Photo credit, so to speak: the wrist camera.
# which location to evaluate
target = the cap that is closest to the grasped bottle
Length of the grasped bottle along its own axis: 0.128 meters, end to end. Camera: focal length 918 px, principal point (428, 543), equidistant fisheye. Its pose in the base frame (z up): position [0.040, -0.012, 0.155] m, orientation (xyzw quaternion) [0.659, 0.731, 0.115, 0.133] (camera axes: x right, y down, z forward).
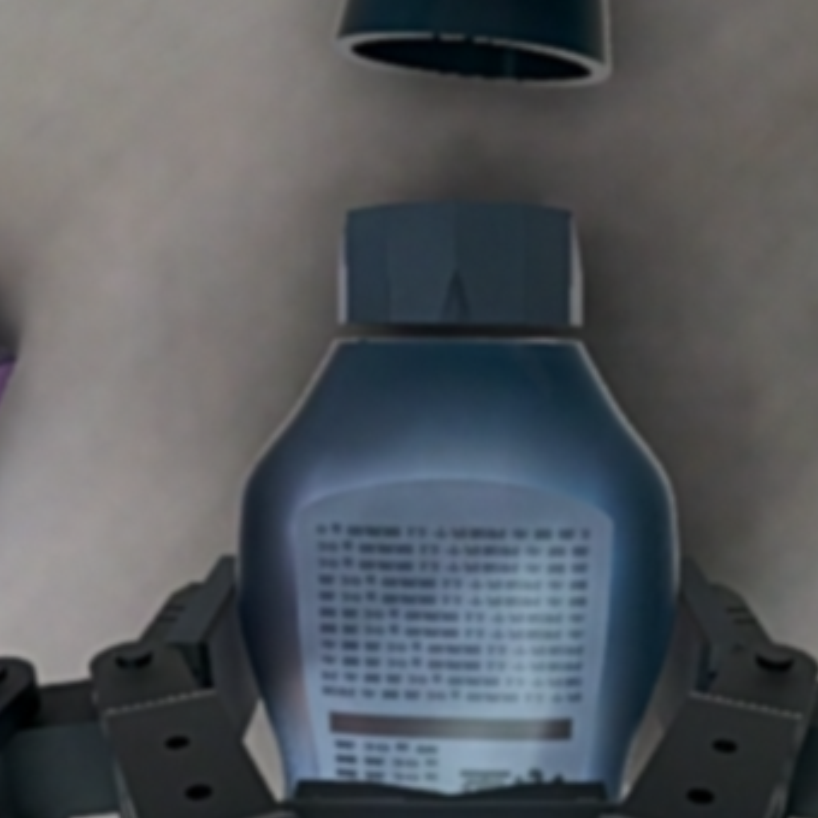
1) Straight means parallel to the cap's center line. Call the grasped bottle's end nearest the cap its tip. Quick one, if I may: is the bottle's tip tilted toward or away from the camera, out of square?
Away

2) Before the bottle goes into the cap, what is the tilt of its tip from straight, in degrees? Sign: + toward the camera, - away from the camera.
-8°

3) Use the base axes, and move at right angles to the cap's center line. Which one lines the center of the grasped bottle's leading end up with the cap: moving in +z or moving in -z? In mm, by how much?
Unclear from this view: somewhere between 3.0 mm -z and 7.0 mm +z. A closer look or another angle would help.

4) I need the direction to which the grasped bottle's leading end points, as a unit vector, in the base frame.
[-0.99, -0.10, -0.12]

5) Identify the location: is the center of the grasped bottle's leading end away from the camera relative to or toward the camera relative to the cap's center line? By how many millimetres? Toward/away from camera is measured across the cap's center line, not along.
Can't tell exactly from this view: somewhere between 7.0 mm toward and 3.0 mm away. A closer look or another angle would help.

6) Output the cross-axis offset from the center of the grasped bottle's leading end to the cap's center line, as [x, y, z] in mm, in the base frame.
[0.0, -0.6, 0.2]

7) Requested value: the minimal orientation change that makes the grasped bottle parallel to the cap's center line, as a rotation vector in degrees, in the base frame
[0, 8, -6]

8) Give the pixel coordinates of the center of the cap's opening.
(470, 60)

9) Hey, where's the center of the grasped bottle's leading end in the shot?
(459, 215)

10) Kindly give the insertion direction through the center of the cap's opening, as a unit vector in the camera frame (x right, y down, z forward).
[0.10, -0.93, -0.36]

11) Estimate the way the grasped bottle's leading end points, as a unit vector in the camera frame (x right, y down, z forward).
[0.00, -0.97, -0.23]

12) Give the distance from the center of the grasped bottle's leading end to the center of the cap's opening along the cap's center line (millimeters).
23.1 mm

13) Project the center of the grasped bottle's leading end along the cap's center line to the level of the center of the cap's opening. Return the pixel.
(475, 61)

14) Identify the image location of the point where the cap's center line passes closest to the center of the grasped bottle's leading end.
(455, 215)

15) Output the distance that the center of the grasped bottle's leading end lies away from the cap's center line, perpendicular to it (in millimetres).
0.7 mm
